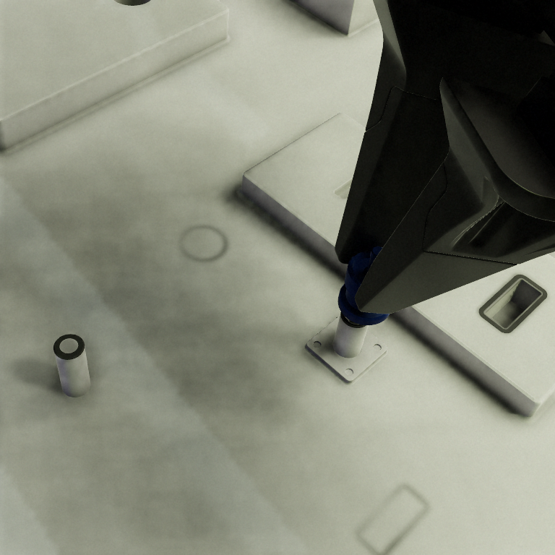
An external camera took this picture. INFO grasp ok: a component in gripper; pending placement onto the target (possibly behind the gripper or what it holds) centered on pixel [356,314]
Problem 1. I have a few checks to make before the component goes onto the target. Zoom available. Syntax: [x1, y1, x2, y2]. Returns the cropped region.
[290, 240, 420, 370]
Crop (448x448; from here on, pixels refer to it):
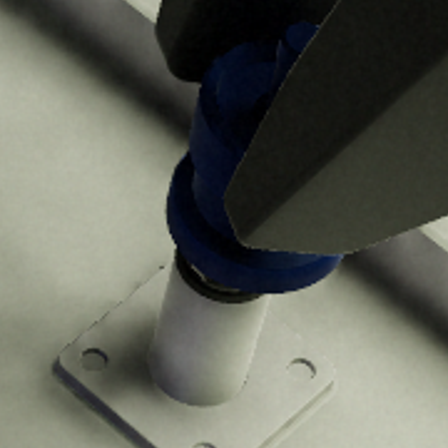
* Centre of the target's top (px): (228, 256)
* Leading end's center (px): (256, 222)
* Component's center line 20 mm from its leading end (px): (302, 54)
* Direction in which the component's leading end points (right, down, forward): [-0.08, 0.63, 0.77]
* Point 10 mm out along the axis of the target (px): (249, 179)
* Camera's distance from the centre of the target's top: 22.6 cm
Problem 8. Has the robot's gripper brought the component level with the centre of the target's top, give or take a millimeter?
No
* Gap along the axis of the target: 6.1 mm
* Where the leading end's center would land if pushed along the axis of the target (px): (243, 268)
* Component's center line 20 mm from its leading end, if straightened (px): (304, 56)
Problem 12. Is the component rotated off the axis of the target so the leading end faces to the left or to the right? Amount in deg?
Right, 1 degree
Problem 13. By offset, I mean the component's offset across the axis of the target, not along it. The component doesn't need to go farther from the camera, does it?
Yes, it does.
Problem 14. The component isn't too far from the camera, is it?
No, it isn't.
